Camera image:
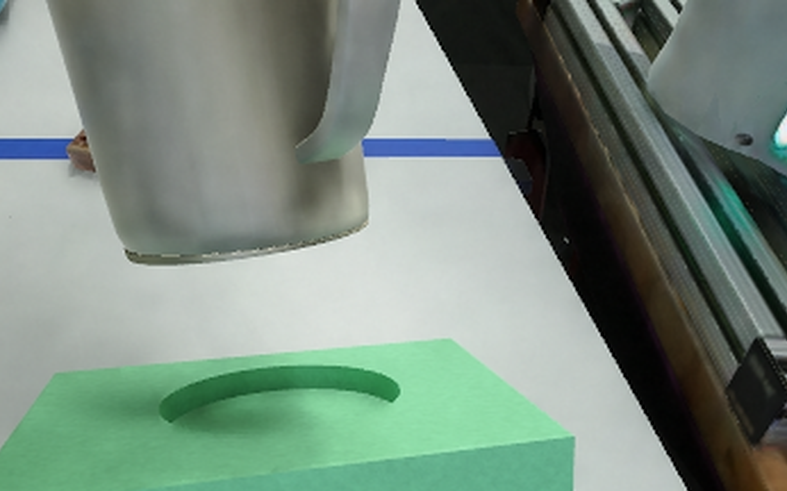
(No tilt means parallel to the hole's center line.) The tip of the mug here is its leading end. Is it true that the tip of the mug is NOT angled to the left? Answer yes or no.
yes
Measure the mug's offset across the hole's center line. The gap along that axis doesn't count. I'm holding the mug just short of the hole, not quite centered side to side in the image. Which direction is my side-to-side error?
Leftward.
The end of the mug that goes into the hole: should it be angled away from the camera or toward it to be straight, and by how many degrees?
Toward the camera, 2°
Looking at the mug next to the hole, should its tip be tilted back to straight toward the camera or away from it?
Its tip should be tilted back toward the camera.
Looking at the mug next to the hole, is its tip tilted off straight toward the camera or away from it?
Its tip is tilted off away from the camera.
